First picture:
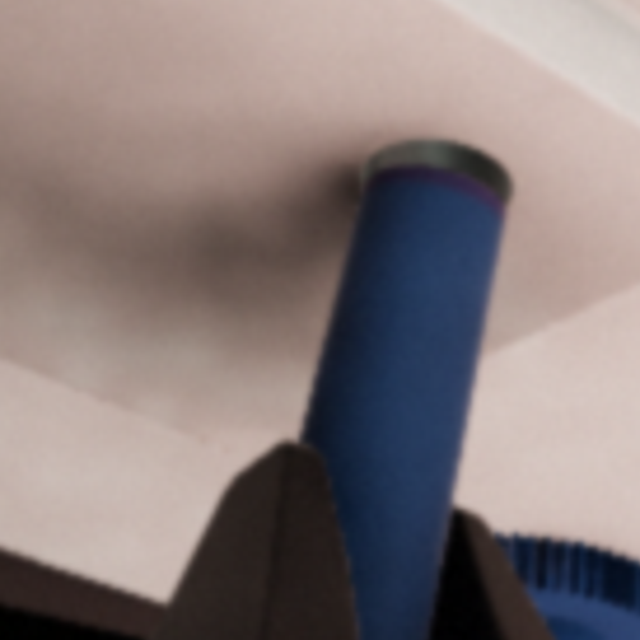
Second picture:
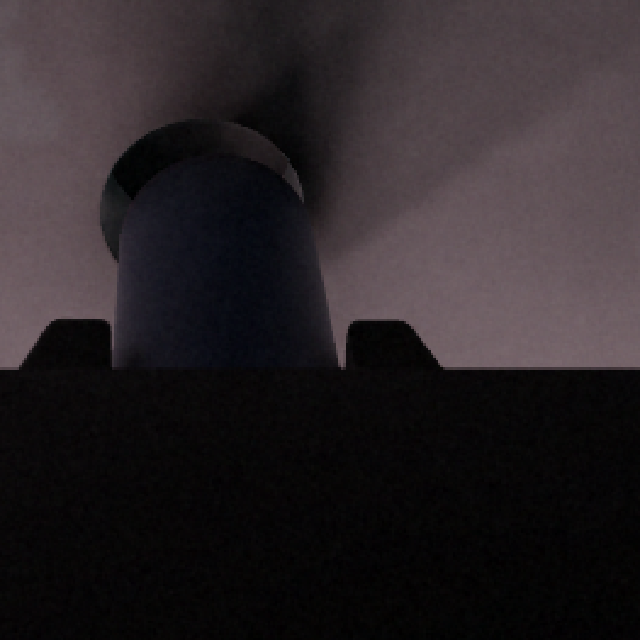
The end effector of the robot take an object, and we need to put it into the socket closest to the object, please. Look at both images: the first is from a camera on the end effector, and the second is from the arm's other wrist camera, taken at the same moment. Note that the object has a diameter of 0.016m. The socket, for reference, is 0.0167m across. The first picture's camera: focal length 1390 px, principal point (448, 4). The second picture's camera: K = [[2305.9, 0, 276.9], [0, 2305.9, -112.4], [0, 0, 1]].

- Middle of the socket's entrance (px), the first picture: (436, 185)
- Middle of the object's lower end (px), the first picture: (435, 197)
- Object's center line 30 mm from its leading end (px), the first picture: (375, 472)
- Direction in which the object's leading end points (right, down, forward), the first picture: [0.19, -0.82, 0.54]
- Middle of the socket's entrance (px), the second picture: (202, 211)
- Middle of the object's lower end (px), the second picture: (216, 245)
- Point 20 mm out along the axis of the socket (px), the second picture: (208, 337)
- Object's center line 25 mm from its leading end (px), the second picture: (224, 359)
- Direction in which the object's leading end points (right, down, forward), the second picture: [-0.05, -0.18, 0.98]
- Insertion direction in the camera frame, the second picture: [-0.05, -0.34, 0.94]
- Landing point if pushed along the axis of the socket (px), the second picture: (215, 228)
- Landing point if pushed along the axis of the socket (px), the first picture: (437, 175)
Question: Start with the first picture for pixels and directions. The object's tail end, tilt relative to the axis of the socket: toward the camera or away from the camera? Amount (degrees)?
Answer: Away, 8°
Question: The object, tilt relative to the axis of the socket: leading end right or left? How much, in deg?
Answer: Right, 5°
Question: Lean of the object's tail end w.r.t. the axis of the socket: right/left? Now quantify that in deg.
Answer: Left, 5°
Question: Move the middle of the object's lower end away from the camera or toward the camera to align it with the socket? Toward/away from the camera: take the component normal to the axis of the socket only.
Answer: Away
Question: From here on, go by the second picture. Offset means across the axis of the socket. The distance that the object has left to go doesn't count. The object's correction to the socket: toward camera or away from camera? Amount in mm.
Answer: Toward camera, 2 mm.
